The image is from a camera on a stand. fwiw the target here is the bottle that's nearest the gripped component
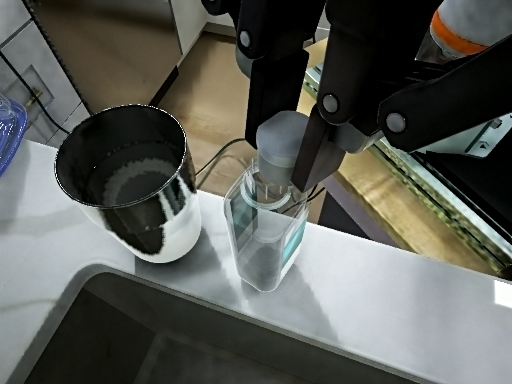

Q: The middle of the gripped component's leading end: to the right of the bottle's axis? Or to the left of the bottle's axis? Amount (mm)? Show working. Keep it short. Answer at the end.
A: Lower end at (285, 163), bottle at (266, 169)
Gap along the axis ≈ 6.2 mm
Pushed straight on, it lands at (284, 171)
Its miss has a component of 18.1 px to the right
Scale that way ≈ 2.32 px/mm
Offset = 18.1 / 2.32 = 7.8 mm
Answer: 7.8 mm right
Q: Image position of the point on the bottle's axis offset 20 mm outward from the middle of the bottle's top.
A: (267, 138)
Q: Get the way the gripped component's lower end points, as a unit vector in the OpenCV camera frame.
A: [0.03, 0.51, 0.86]
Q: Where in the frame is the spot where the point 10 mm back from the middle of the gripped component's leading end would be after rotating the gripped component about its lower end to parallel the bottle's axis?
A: (286, 147)
